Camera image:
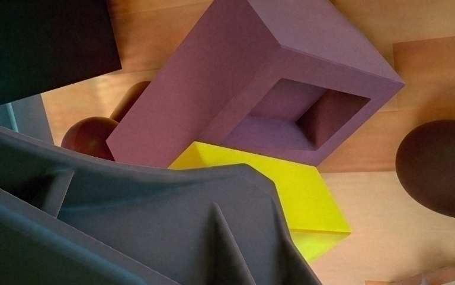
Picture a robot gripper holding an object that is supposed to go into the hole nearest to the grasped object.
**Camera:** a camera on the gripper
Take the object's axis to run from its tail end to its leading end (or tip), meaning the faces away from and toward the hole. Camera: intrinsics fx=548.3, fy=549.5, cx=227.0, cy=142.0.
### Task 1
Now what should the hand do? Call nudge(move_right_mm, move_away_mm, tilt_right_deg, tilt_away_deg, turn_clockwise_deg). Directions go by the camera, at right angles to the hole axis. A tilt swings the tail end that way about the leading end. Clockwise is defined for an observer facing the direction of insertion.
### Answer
nudge(31.2, 21.1, 5, 5, -1)

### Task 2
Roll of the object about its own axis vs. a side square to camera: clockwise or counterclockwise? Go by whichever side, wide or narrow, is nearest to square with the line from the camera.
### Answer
Counterclockwise

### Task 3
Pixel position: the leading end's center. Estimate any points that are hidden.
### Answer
[233, 180]

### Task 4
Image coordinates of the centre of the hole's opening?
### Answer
[301, 120]

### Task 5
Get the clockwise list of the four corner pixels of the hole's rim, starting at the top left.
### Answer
[281, 77], [371, 98], [316, 151], [218, 145]

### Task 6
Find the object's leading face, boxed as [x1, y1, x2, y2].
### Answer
[136, 138, 315, 210]

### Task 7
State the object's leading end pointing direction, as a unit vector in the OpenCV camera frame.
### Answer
[-0.37, -0.77, 0.51]

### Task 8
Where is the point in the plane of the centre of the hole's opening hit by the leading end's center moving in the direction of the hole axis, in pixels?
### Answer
[213, 147]

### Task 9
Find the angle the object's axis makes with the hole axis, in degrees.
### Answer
7.2
